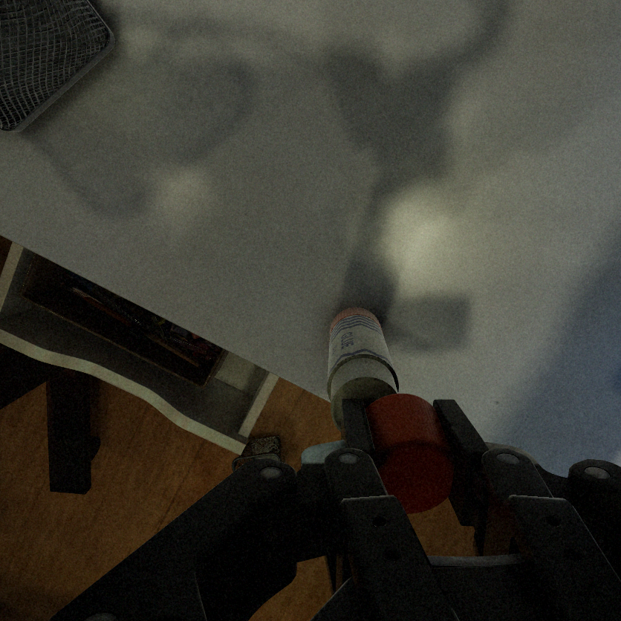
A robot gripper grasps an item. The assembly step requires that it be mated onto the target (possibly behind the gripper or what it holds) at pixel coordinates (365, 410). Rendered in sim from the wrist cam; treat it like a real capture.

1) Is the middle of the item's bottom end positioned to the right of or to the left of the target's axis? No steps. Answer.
Right

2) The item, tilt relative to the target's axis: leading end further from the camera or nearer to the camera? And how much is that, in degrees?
Nearer, 10°

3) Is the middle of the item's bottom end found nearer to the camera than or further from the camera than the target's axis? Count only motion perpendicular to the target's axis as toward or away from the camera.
Further

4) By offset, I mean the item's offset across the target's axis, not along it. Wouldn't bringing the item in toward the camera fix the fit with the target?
Yes
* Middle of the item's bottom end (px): (398, 428)
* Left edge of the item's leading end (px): (357, 436)
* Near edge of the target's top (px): (359, 377)
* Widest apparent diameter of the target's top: 71 px
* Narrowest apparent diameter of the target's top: 65 px
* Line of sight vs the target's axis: 24°
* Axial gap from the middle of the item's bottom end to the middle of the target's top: 5 mm
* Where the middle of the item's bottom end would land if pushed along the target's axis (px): (396, 422)
